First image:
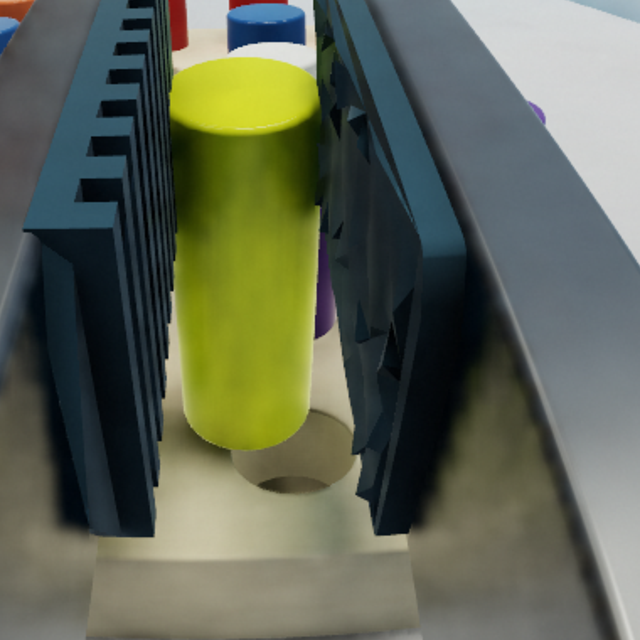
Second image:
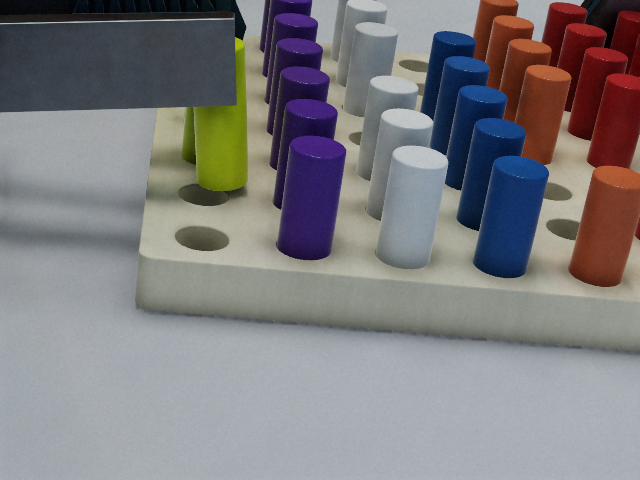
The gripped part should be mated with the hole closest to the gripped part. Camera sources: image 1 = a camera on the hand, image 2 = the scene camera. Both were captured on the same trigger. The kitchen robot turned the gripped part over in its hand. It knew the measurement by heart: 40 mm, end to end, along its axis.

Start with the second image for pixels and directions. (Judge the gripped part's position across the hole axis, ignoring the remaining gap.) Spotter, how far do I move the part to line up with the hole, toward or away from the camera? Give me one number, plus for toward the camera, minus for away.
+5 mm

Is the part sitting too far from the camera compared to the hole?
Yes

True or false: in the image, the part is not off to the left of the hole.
True

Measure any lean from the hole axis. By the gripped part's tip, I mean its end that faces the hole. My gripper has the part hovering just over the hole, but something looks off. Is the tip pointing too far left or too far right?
Too far right.

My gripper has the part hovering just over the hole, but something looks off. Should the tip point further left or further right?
Further left.
